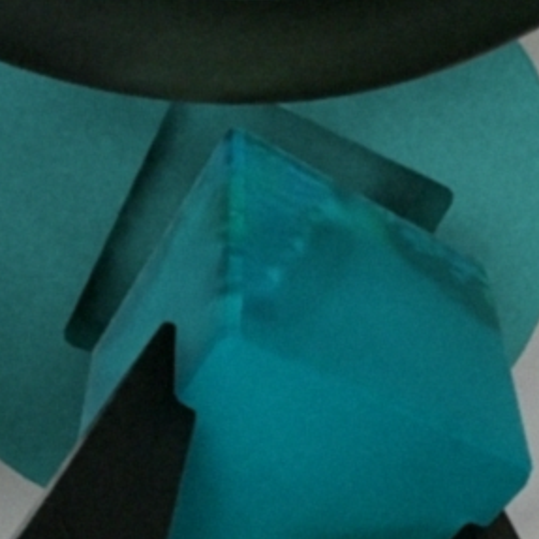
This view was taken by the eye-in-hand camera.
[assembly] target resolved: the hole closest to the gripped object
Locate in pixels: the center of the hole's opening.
(258, 263)
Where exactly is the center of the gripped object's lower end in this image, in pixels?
(285, 306)
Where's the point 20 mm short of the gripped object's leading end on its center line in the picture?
(291, 402)
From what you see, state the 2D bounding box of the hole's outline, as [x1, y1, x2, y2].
[50, 63, 458, 426]
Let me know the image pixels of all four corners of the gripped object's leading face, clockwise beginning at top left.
(232, 117), (491, 263), (328, 460), (79, 350)
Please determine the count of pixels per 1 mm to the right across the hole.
7.2
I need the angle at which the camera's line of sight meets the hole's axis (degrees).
29
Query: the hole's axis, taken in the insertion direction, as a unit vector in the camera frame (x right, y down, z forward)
[-0.30, -0.51, 0.81]
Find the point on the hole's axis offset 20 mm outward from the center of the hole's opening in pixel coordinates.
(289, 335)
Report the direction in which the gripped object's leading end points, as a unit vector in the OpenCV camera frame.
[-0.12, -0.59, 0.80]
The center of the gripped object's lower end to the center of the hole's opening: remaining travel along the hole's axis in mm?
13.3 mm
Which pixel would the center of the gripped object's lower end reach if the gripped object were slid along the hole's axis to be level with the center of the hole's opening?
(264, 261)
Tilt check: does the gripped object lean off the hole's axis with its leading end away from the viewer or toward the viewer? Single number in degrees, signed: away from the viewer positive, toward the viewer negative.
-1
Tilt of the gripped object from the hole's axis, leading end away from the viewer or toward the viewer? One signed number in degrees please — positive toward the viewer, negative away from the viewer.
+1
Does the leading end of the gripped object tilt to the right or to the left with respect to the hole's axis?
Right
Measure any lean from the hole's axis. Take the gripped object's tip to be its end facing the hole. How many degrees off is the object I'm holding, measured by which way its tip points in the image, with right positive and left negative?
11°
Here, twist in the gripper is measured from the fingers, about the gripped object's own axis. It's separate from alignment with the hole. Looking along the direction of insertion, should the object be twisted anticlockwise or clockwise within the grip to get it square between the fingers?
anticlockwise
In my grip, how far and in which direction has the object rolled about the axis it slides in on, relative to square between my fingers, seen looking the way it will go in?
2° clockwise
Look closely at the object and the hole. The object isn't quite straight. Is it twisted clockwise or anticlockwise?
clockwise
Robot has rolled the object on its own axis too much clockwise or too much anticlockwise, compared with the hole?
clockwise
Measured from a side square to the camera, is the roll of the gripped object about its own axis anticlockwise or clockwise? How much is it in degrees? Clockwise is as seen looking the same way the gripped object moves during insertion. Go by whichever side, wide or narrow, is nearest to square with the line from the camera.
35° clockwise
